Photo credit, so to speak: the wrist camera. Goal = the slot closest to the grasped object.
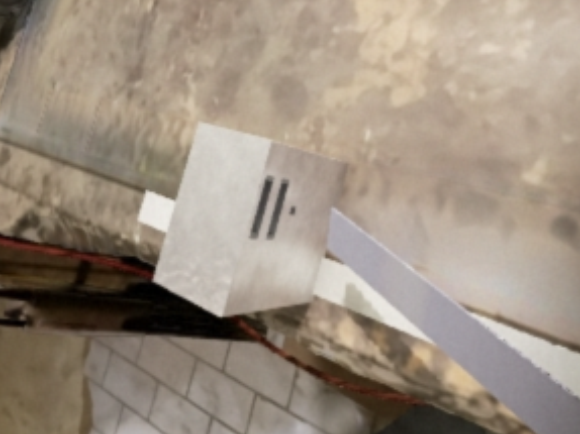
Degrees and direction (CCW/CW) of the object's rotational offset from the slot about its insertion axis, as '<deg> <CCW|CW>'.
24 CCW

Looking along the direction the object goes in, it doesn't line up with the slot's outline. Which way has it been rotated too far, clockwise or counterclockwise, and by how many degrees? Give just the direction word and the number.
counterclockwise 24

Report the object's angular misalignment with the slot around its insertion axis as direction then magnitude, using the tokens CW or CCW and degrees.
CCW 24

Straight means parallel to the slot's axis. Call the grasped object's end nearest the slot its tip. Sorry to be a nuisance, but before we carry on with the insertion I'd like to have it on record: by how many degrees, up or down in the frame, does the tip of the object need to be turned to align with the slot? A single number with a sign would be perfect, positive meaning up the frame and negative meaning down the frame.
-15°

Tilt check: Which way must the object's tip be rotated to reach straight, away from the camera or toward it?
The tip must be rotated 13° toward the camera.

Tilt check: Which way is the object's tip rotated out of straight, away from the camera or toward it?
The tip is rotated 13° away from the camera.

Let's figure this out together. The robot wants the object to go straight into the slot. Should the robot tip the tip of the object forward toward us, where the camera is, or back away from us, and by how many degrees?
Forward toward us, 13 degrees.
